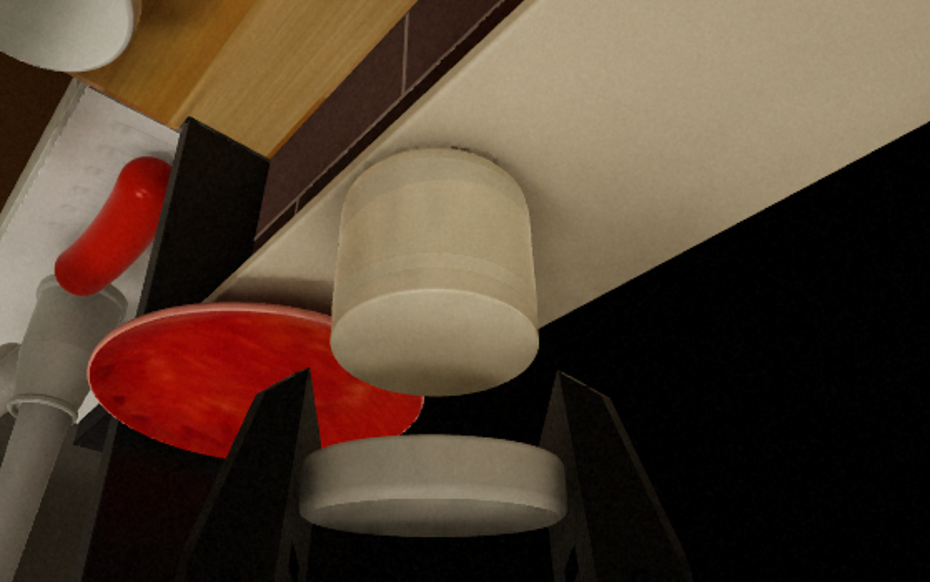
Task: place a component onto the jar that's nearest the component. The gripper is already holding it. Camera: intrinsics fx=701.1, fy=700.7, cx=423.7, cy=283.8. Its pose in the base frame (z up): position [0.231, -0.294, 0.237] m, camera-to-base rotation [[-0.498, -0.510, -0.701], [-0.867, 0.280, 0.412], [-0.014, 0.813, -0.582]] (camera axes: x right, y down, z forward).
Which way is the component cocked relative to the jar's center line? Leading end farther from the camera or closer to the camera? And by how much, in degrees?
closer, 8.7°

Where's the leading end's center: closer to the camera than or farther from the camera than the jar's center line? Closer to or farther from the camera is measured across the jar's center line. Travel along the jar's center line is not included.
farther

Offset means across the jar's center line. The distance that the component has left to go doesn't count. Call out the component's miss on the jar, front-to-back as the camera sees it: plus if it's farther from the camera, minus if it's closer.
+3.1 mm

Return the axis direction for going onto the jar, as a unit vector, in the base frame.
[0.00, 0.00, -1.00]

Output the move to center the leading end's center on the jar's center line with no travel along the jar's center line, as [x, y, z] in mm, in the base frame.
[2.6, -1.6, 0.0]

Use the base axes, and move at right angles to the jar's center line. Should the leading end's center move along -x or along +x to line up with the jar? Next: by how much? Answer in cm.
+x, 0.26 cm

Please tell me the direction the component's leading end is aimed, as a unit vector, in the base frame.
[0.14, -0.07, -0.99]

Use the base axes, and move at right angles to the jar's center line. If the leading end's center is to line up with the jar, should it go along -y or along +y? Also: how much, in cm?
-y, 0.16 cm
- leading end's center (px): (432, 467)
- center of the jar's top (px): (434, 350)
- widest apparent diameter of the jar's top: 208 px
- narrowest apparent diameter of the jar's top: 105 px
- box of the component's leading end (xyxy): [302, 434, 563, 492]
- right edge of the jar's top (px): (539, 351)
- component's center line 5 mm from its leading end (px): (432, 497)
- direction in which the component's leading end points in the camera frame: [0.01, -0.89, 0.45]
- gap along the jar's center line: 2.17 cm
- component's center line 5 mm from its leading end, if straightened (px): (432, 496)
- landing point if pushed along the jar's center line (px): (433, 358)
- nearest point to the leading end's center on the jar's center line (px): (433, 461)
